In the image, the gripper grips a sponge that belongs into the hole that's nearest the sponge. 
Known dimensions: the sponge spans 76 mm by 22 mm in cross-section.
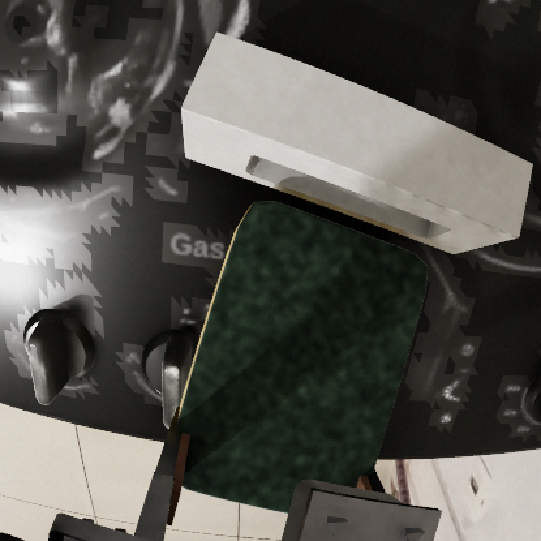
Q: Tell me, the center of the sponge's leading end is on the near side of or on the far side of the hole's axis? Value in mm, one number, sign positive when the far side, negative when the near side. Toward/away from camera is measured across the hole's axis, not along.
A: 14

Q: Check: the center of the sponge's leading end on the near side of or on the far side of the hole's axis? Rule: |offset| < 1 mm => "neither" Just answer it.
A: far side

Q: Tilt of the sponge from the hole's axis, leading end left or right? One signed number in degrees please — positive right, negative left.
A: 0

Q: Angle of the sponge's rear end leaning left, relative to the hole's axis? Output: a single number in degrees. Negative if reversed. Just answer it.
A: 0

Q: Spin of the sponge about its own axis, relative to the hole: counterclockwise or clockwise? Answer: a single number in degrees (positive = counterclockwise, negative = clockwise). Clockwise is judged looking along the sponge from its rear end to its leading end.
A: -1

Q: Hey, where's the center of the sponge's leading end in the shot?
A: (340, 229)

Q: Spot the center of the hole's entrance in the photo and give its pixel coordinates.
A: (347, 200)

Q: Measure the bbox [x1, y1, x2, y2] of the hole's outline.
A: [244, 153, 453, 239]

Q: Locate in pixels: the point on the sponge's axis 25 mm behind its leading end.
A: (321, 291)

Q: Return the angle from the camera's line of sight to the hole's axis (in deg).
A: 73

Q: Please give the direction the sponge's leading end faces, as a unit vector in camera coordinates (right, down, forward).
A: [0.28, -0.94, 0.17]

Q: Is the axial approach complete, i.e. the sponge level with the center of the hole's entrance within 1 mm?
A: no

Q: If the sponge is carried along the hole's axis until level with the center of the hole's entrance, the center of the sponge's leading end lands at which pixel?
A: (346, 210)
